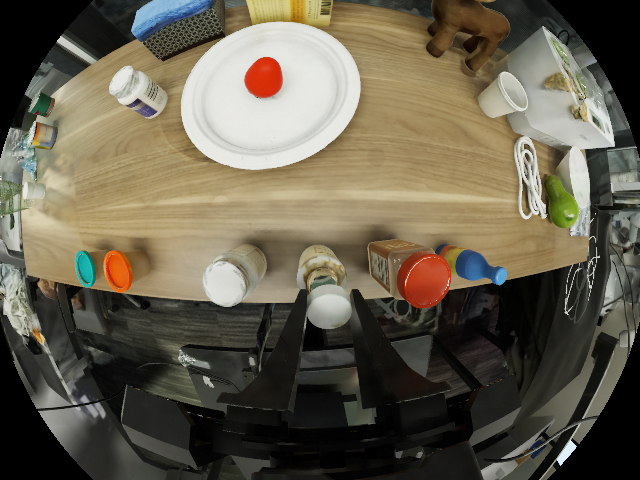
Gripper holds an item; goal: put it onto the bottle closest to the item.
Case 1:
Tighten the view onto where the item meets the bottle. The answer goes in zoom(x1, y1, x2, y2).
zoom(270, 240, 370, 340)
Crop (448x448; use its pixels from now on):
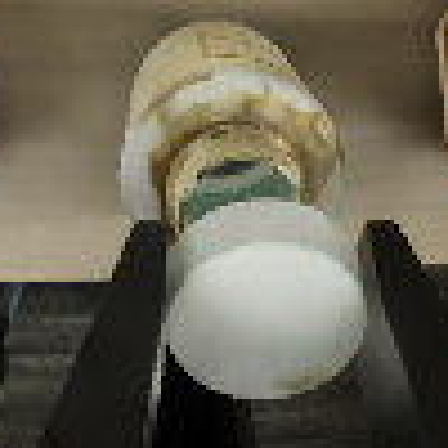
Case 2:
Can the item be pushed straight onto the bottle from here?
Not yet. Swing the item's tail end 4 degrees to the right and 13 degrees toward the viewer, pivoting on its leading end. Then slide it straight on.
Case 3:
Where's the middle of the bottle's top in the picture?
[243, 217]
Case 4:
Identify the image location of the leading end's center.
[261, 280]
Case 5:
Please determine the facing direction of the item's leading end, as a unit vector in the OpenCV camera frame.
[-0.04, -0.35, 0.94]
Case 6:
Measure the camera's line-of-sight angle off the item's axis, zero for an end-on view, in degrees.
36 degrees
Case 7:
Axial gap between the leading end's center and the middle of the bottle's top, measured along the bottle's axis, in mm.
28.0 mm
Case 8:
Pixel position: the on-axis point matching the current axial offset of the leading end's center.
[258, 280]
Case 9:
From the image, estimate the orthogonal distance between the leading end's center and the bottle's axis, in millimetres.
0.3 mm
